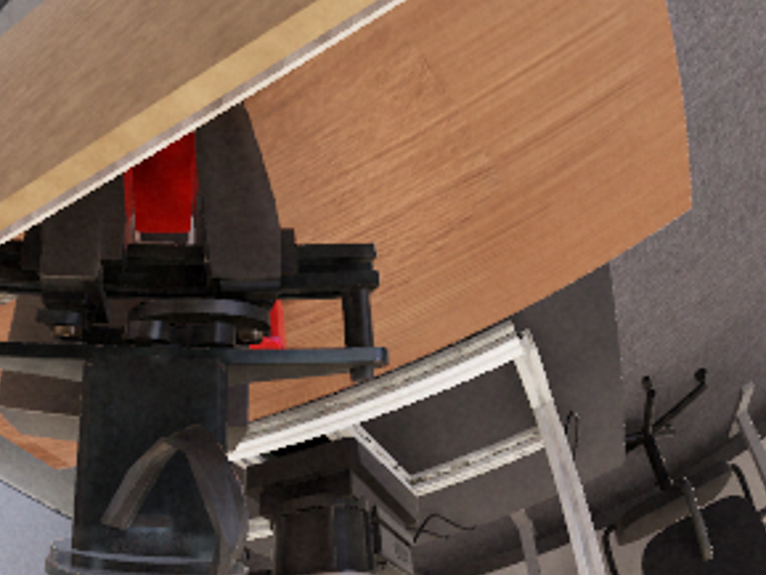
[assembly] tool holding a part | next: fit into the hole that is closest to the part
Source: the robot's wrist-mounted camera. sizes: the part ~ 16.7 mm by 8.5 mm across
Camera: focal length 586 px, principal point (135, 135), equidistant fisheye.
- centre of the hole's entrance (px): (162, 229)
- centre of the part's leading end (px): (163, 222)
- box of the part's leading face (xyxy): [135, 210, 190, 233]
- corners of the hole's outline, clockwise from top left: (137, 216), (190, 219), (189, 243), (134, 240)
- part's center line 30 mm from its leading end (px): (162, 156)
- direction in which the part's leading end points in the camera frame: [0.05, 0.70, 0.71]
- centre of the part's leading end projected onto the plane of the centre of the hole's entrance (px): (163, 240)
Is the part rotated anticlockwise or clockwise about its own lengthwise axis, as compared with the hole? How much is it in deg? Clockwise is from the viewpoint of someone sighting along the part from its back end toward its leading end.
anticlockwise, 3°
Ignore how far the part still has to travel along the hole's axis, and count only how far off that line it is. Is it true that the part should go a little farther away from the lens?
Yes
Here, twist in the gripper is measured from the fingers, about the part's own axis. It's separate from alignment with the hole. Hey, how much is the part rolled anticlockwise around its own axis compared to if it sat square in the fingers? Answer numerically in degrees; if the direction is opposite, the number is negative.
0
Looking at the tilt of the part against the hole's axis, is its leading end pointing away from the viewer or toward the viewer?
toward
